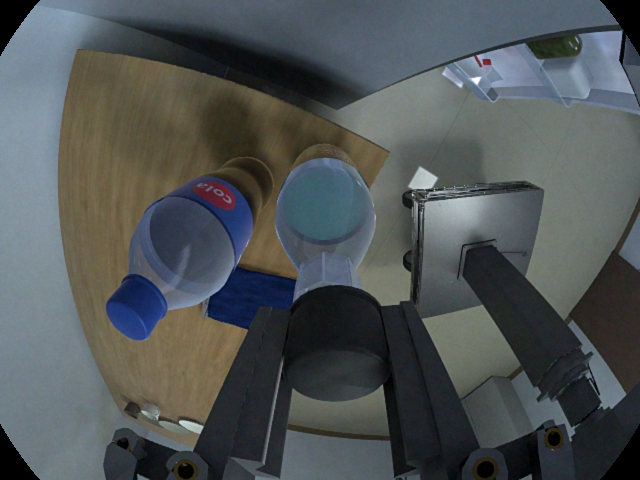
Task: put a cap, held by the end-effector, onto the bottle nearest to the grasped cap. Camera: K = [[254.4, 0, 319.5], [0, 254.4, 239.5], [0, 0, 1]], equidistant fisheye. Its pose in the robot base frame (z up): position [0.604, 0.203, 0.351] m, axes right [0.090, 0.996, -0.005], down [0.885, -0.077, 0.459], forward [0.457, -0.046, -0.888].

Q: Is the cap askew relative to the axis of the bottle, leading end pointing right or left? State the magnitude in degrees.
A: right, 1°
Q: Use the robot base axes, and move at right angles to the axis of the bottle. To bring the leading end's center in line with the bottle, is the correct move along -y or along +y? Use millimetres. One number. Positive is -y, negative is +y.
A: 3.0
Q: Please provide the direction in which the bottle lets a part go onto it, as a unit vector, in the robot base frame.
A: [0.00, 0.00, -1.00]
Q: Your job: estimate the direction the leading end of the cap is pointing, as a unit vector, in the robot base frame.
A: [0.01, 0.02, -1.00]
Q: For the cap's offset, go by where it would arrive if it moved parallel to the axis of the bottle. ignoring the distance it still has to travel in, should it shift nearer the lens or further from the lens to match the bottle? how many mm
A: further from the lens, 1.8 mm
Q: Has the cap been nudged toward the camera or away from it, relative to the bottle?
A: Toward it
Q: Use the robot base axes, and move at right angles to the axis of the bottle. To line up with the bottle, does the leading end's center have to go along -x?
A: no
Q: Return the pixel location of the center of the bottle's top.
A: [327, 309]
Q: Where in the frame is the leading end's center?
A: [335, 323]
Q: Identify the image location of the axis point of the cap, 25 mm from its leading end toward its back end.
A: [337, 378]
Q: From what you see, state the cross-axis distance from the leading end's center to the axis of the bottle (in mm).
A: 3.5 mm
